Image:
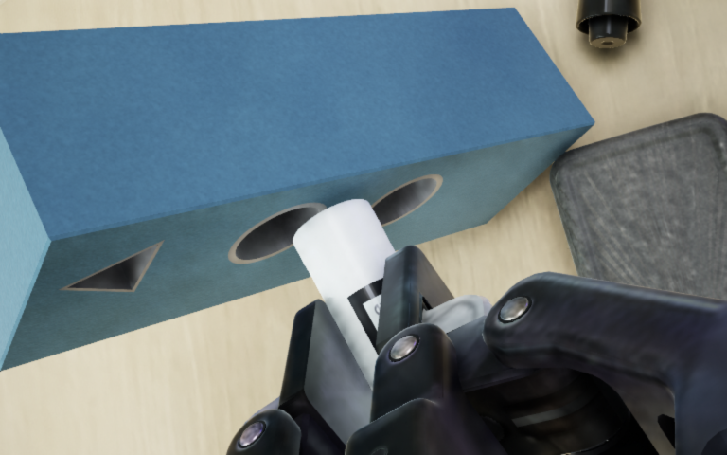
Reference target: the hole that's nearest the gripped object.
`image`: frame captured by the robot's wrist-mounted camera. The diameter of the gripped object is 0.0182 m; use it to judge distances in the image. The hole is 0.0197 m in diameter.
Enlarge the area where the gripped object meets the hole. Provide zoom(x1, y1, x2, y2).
zoom(190, 110, 480, 400)
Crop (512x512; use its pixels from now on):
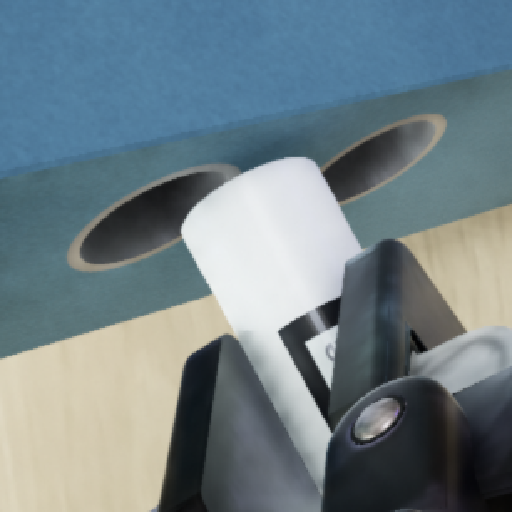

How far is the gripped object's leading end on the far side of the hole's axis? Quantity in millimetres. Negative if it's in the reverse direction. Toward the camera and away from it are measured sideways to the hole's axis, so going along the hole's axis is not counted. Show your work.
Leading end at (248, 197), hole at (156, 219)
Gap along the axis ≈ 2.3 mm
Pushed straight in, it lands at (239, 181)
Its miss has a component of 7.3 px farther from the camera
Scale that way ≈ 2.8 px/mm
Offset = 7.3 / 2.8 = 2.6 mm
Answer: +2.6

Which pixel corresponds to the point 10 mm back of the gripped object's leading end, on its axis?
(286, 268)

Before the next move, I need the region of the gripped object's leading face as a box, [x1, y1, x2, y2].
[179, 154, 315, 238]

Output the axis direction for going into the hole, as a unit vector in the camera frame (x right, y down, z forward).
[-0.48, -0.83, 0.29]

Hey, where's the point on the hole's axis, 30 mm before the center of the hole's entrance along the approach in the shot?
(275, 441)

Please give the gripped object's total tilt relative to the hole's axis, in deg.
1
